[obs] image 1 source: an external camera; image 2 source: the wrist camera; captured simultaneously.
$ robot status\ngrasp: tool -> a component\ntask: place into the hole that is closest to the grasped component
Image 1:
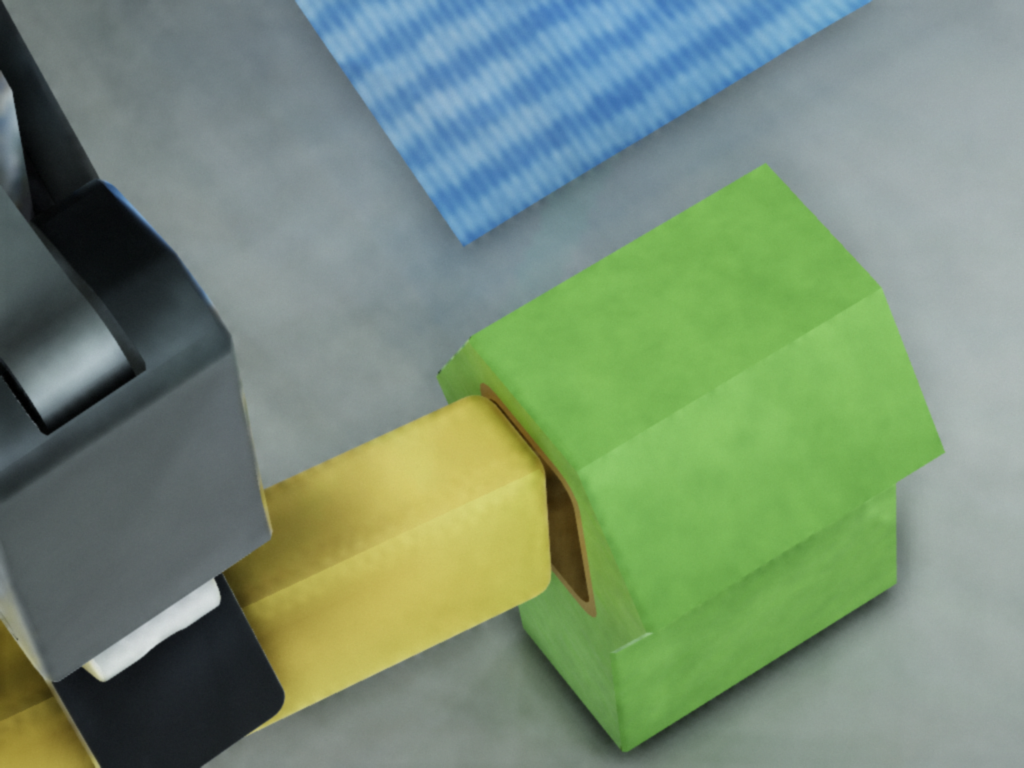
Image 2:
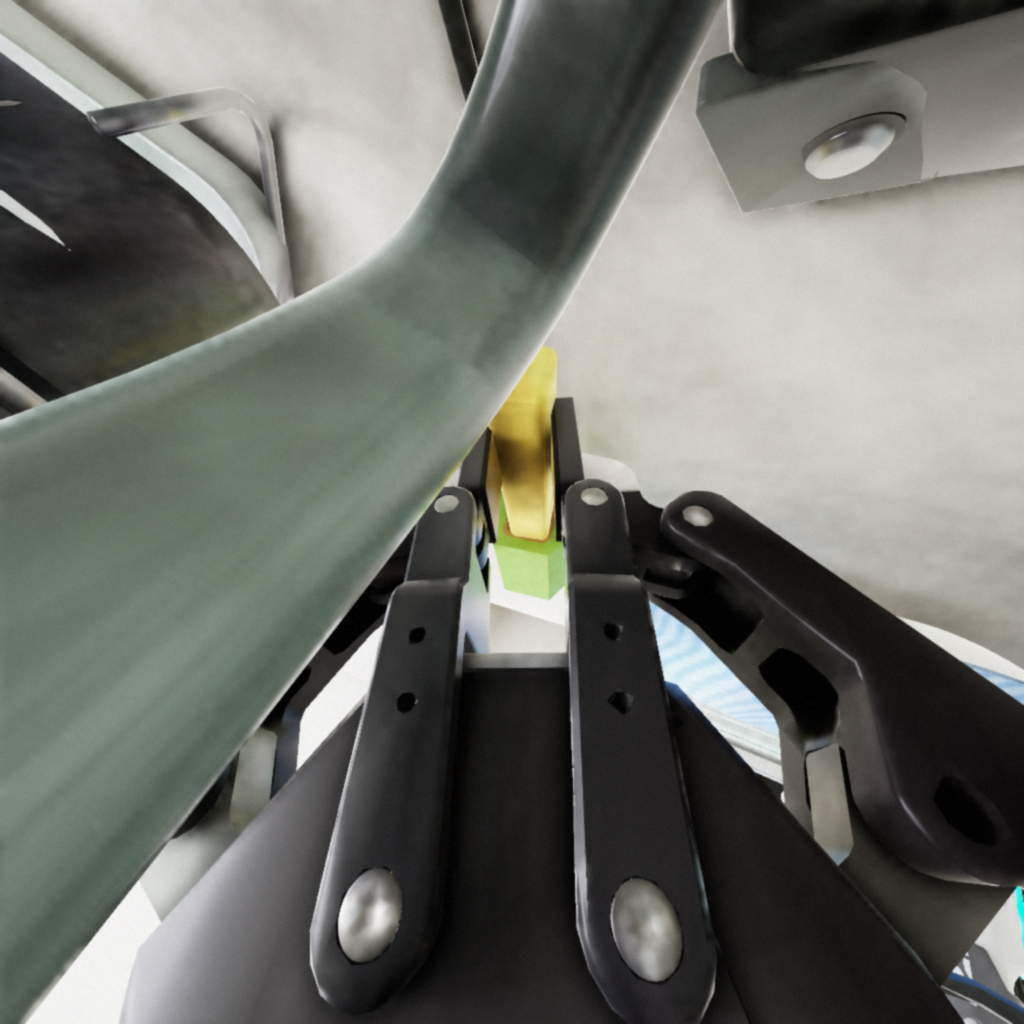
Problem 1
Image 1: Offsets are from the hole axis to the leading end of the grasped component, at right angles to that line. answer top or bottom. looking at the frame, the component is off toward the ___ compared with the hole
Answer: top

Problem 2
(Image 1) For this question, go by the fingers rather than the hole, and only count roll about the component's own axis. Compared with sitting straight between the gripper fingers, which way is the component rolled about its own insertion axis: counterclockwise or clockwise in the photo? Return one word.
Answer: clockwise

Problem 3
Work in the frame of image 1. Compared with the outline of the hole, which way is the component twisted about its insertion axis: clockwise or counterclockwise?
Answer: It's twisted counterclockwise.

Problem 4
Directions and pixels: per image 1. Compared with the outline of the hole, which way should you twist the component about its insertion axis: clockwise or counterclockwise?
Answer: Twist it clockwise.

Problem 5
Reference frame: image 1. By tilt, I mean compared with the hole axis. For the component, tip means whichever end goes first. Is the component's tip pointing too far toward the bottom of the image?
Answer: Yes

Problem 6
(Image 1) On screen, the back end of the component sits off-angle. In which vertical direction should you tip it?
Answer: Down

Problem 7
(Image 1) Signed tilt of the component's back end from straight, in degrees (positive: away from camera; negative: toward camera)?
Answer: -5°

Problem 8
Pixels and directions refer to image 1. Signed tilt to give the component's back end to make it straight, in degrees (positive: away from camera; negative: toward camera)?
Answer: +5°

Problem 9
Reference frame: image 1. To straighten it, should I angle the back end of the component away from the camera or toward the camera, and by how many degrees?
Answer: Away from the camera, 5 degrees

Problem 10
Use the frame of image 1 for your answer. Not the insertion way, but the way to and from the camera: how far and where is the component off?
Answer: 2.0 mm too close to the camera
